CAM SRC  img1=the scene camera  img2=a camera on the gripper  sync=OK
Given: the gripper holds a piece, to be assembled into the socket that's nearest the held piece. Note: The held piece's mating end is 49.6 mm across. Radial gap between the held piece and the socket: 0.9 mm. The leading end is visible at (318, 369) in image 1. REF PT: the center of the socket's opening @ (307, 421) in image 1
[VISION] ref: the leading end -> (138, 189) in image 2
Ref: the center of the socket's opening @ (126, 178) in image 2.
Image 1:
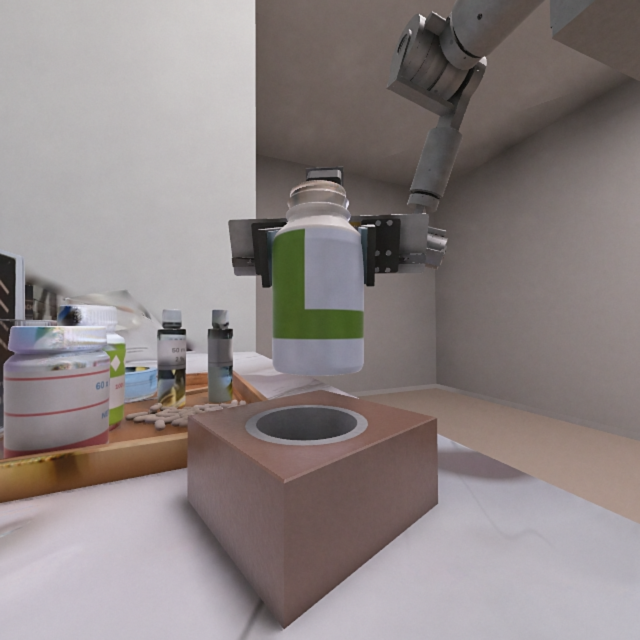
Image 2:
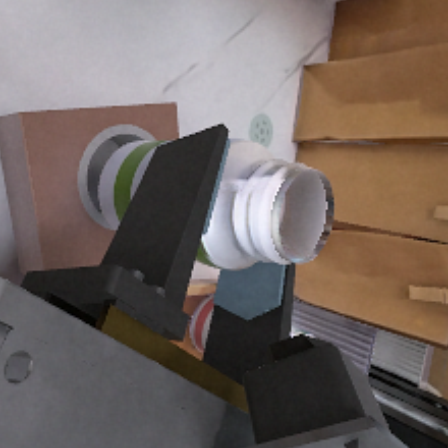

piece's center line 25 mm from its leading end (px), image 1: (318, 323)
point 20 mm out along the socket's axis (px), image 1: (306, 382)
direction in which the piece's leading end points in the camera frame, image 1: [0.00, 1.00, -0.03]
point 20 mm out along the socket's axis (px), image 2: (146, 181)
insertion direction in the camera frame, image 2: [-0.60, -0.12, 0.79]
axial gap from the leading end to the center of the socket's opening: 25.5 mm
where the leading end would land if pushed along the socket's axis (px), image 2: (113, 185)
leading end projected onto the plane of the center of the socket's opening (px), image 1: (318, 416)
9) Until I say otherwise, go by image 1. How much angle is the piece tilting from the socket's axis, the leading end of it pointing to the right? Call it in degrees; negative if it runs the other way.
0
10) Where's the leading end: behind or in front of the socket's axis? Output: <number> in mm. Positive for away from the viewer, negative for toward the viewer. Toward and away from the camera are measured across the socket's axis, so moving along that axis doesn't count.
7.9
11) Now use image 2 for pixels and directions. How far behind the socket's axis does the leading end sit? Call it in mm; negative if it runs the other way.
-8.6
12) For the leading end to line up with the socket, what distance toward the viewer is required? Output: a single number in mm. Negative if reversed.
-8.6
